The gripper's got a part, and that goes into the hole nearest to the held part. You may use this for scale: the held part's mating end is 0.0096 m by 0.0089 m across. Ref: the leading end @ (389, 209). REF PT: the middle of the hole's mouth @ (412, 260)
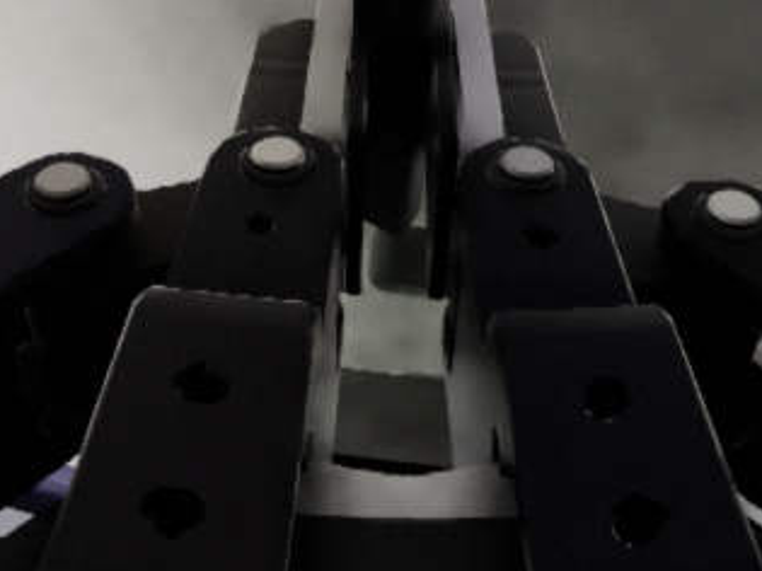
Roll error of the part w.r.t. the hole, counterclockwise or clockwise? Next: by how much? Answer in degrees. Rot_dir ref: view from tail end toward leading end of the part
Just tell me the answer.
clockwise, 21°
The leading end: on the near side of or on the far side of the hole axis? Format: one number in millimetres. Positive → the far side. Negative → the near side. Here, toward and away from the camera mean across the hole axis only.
5.1
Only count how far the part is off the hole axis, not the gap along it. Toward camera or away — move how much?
5.1 mm toward the camera.
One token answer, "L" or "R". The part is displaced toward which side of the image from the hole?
L
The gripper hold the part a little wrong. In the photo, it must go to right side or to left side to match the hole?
Right side
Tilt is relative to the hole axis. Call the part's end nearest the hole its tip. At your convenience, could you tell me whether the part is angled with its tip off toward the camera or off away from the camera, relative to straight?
Away
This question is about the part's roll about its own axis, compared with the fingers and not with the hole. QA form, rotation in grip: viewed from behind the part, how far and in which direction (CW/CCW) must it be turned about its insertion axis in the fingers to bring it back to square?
27° CCW
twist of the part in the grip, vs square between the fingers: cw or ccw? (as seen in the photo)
cw
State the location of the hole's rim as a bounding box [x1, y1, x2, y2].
[368, 224, 456, 297]
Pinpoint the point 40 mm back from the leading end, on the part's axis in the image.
(398, 48)
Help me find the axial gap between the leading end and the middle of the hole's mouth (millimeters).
6.4 mm
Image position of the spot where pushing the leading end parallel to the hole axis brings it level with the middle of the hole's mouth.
(387, 230)
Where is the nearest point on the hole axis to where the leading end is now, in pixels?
(415, 239)
